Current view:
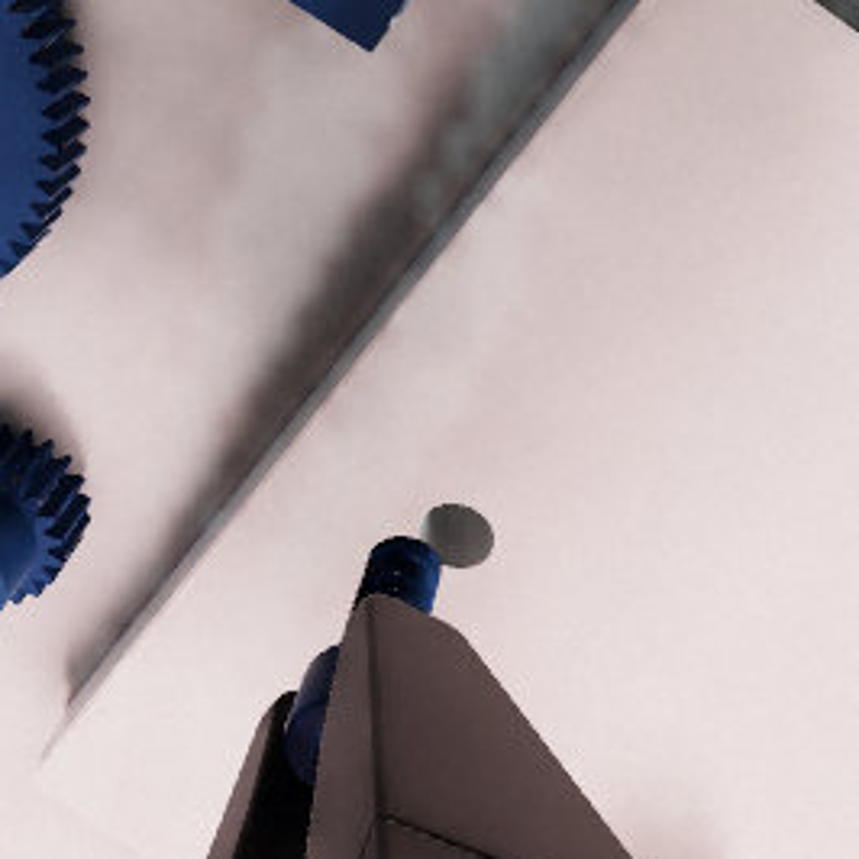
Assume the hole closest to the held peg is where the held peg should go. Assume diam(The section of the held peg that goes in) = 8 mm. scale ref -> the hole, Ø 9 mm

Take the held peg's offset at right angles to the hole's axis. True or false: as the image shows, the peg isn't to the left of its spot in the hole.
False
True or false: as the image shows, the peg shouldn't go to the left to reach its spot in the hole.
True
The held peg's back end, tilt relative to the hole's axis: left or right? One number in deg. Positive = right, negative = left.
0
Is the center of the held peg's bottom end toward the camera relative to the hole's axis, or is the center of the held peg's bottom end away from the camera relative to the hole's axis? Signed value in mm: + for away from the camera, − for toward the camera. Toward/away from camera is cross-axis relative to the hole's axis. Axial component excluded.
-6.6
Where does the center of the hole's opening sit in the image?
(456, 536)
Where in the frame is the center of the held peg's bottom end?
(405, 565)
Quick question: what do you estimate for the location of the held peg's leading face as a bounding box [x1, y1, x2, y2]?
[368, 533, 441, 596]
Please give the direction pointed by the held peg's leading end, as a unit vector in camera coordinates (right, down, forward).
[0.19, -0.37, 0.91]
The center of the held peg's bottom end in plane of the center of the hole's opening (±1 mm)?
no
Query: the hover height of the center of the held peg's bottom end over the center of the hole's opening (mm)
16.7 mm
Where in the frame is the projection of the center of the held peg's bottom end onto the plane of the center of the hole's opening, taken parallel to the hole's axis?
(430, 480)
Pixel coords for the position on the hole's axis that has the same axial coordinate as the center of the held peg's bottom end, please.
(433, 625)
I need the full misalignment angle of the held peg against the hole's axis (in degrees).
0 degrees
